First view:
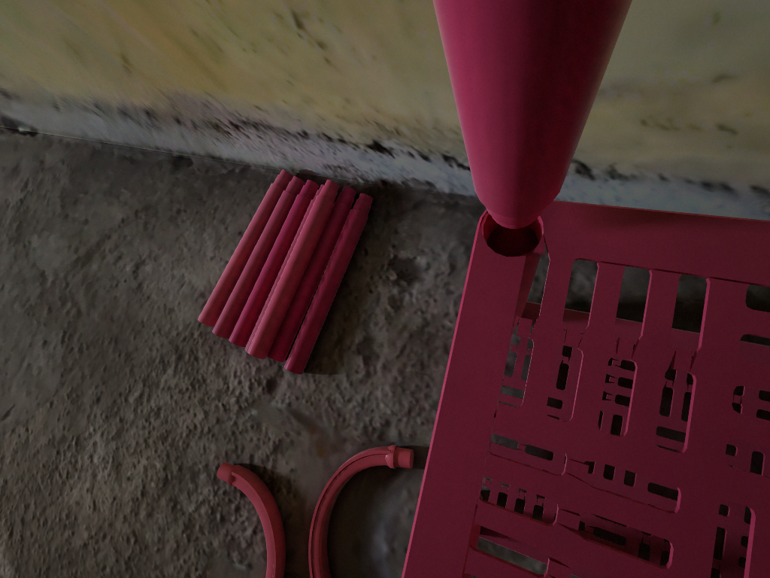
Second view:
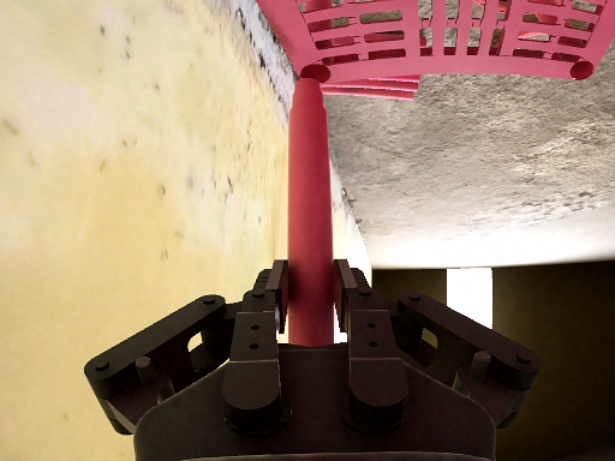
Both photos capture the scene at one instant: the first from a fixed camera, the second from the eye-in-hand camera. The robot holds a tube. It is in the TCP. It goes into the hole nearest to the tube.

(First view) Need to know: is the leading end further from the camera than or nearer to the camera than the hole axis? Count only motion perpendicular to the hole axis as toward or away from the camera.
Further
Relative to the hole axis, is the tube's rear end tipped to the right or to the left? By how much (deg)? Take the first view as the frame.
0.3° right
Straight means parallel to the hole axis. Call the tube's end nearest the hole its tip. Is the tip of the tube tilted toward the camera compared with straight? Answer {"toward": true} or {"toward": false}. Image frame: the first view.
{"toward": false}
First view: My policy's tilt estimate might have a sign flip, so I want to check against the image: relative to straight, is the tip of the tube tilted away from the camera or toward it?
The tip is tilted away from the camera.
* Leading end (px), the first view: [515, 203]
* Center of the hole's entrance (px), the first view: [512, 229]
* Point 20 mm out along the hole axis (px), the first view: [513, 209]
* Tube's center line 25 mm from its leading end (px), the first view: [517, 175]
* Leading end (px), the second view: [307, 86]
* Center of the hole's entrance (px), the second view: [315, 73]
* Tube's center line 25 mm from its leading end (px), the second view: [308, 114]
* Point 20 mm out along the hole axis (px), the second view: [314, 95]
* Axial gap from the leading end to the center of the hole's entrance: 10.7 mm
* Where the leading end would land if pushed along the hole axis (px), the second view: [308, 75]
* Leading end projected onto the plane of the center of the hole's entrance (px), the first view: [514, 214]
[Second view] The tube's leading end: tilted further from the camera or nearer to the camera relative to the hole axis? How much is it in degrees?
2.0° further
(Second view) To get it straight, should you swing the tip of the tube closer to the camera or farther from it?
closer
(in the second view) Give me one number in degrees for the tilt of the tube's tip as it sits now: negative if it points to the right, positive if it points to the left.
+3.3°
